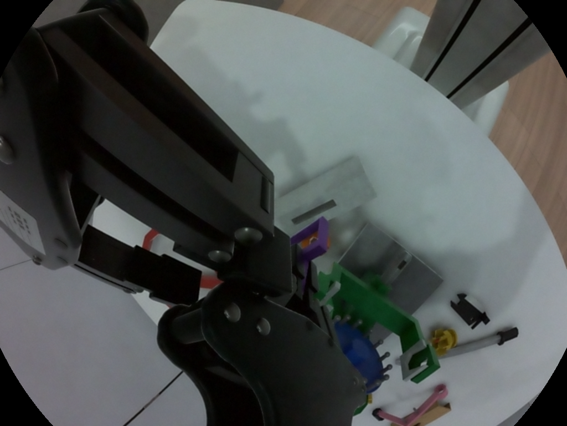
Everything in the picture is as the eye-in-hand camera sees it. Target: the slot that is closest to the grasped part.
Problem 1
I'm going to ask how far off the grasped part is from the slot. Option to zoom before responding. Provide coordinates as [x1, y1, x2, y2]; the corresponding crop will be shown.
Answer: [250, 160, 370, 280]
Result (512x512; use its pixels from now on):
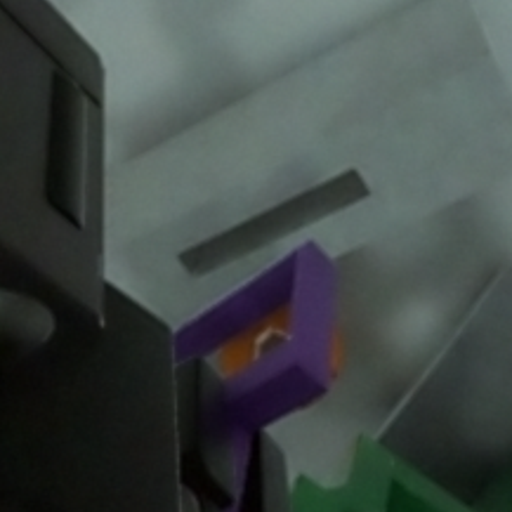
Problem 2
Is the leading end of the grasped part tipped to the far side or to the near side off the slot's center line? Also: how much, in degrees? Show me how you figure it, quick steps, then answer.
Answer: If it were straight, the grasped part would be seen about 39° from end-on
It's seen about 40° from end-on
Its back end leans 40 - 39 = 1° to the far side, so its leading end points to the near side
So: Near side, 1°
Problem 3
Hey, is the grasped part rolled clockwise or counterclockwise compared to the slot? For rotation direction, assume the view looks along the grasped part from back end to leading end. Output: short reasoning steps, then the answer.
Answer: Across its leading end, its midline runs from [208, 301] to [232, 322]
Matched to the slot, that would run from [211, 300] to [229, 323]
So it's rolled about 11° counterclockwise
So: Counterclockwise
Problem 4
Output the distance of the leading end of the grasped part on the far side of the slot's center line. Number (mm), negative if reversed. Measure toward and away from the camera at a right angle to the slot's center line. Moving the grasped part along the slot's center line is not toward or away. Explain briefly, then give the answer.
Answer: Leading end at [220, 311], slot at [270, 226]
Gap along the axis ≈ 44.4 mm
Pushed straight in, it lands at [247, 165]
Its miss has a component of 56.8 px to the near side
Scale that way ≈ 4.49 px/mm
Offset = 56.8 / 4.49 = 12.7 mm
So: -12.7
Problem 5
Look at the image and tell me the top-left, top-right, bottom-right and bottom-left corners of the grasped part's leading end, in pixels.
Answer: [120, 360], [310, 231], [334, 254], [143, 379]
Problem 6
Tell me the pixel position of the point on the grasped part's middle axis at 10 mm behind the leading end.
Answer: [210, 357]
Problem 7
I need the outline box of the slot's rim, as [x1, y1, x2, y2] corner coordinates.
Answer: [174, 167, 372, 279]
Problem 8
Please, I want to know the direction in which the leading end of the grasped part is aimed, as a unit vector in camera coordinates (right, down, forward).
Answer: [0.20, -0.56, 0.80]
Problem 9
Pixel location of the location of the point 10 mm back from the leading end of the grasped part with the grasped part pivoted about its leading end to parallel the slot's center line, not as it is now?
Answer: [212, 356]
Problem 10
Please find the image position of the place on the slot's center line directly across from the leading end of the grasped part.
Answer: [249, 380]
